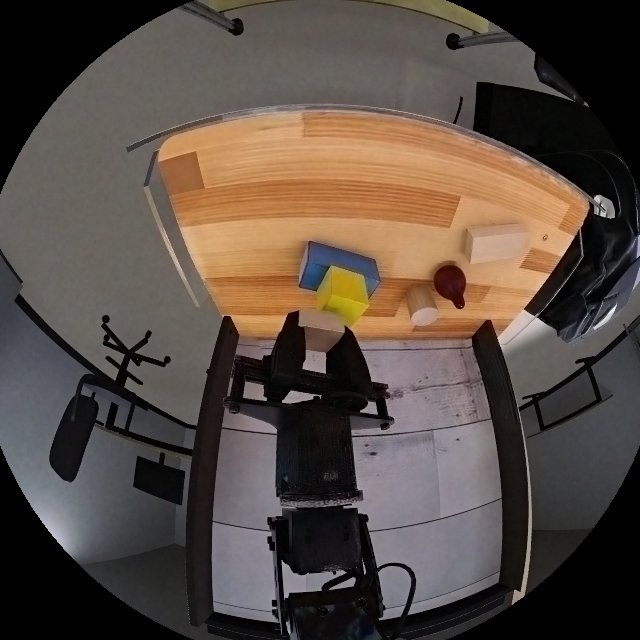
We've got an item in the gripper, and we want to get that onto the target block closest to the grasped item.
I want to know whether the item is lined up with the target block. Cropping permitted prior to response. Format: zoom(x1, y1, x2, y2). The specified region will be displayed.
zoom(230, 230, 420, 420)
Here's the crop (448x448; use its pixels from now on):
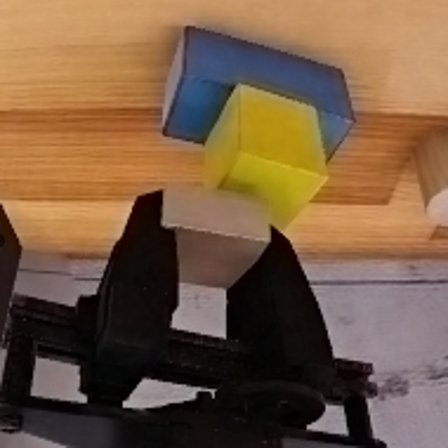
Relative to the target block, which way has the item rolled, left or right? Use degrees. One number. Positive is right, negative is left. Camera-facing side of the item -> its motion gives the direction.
-7
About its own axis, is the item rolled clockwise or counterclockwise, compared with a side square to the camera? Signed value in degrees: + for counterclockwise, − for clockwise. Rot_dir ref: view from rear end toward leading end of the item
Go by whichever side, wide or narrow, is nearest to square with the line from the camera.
-13
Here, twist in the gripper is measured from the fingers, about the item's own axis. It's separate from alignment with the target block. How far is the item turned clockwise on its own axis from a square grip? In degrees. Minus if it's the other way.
-9
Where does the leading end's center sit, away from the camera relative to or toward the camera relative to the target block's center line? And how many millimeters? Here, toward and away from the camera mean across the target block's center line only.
away, 5 mm
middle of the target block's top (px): (263, 196)
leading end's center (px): (205, 218)
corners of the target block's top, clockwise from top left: (238, 152), (330, 178), (284, 233), (201, 213)
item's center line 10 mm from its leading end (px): (204, 247)
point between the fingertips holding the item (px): (202, 233)
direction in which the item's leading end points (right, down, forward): [0.02, -0.81, 0.58]
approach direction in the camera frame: [0.01, -0.80, 0.60]
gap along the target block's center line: 4 mm
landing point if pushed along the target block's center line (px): (205, 206)
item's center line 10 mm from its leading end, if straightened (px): (204, 246)
